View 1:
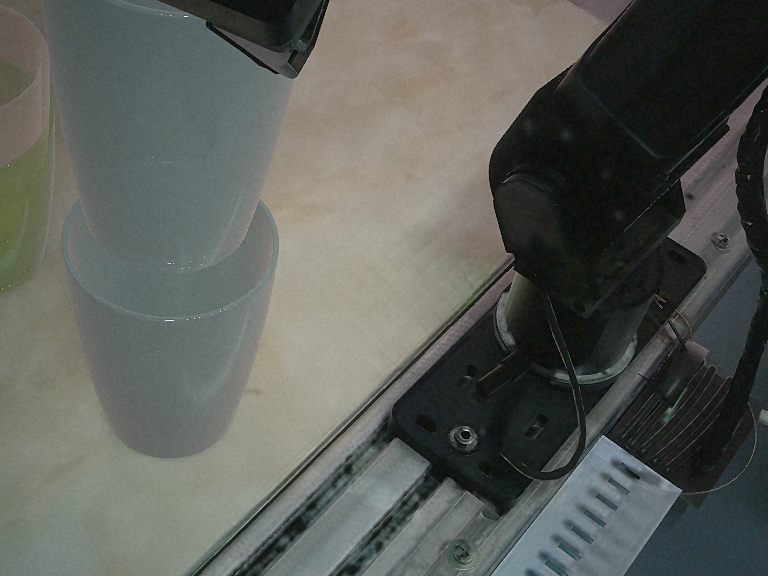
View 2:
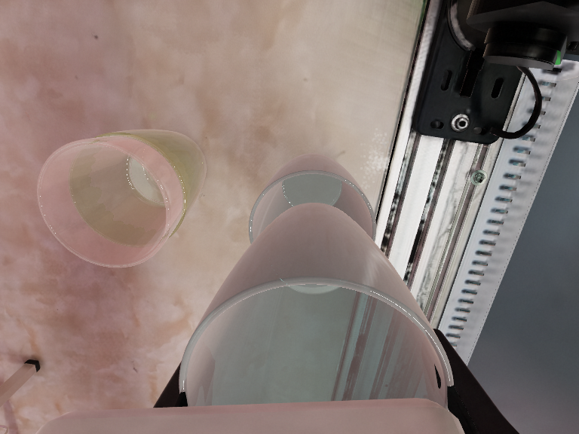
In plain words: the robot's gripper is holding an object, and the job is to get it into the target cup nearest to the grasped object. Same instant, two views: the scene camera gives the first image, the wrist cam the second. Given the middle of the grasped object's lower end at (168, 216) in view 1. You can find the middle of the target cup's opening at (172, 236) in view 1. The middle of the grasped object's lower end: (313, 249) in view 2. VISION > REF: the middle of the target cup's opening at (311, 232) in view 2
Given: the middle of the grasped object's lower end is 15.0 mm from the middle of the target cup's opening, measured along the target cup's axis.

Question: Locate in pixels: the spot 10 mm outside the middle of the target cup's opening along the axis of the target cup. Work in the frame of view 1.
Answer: (172, 218)

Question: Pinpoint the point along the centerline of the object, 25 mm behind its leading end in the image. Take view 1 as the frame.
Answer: (170, 164)

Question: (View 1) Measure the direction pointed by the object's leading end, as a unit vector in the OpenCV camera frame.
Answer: [-0.17, 0.67, 0.73]

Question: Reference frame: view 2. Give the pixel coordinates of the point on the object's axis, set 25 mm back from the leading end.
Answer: (313, 267)

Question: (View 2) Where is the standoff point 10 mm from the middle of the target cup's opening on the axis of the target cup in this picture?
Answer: (311, 239)

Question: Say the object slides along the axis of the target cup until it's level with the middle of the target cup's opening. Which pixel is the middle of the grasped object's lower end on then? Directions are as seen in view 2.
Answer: (313, 238)

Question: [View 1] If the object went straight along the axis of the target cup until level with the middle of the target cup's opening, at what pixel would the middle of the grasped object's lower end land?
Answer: (168, 244)

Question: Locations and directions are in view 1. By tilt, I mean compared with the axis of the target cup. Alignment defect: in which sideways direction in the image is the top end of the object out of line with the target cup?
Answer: Right

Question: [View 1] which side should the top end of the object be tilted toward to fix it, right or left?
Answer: left

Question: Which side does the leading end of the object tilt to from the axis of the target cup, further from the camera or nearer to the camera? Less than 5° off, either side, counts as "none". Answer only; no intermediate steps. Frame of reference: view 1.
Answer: none

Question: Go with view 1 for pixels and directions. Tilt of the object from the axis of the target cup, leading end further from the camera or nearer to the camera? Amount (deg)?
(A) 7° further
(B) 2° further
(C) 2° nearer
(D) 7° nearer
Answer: C

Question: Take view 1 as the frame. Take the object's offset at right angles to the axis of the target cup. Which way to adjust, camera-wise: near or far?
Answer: Far.
